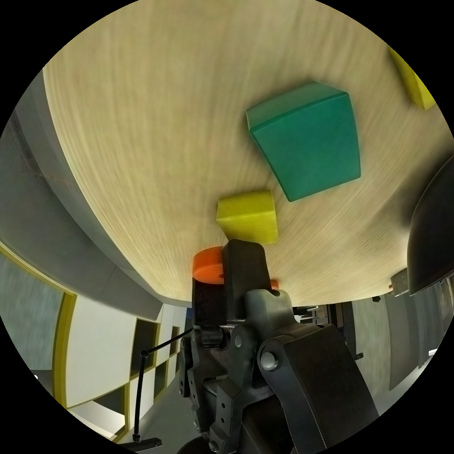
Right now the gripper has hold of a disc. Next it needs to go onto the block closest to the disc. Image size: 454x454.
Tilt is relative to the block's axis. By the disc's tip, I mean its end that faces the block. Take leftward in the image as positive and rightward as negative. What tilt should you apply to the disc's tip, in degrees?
-7°
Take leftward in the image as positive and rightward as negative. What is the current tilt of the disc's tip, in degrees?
7°
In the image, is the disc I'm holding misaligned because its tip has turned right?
No
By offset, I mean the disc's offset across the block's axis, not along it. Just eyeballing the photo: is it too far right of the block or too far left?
It's too far left.
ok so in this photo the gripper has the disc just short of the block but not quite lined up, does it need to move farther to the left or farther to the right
farther to the right
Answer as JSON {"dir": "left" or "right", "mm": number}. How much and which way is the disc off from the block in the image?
{"dir": "left", "mm": 15}
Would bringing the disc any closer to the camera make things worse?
No
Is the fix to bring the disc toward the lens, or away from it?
Toward the lens, 12 mm.
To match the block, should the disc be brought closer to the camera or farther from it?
Closer
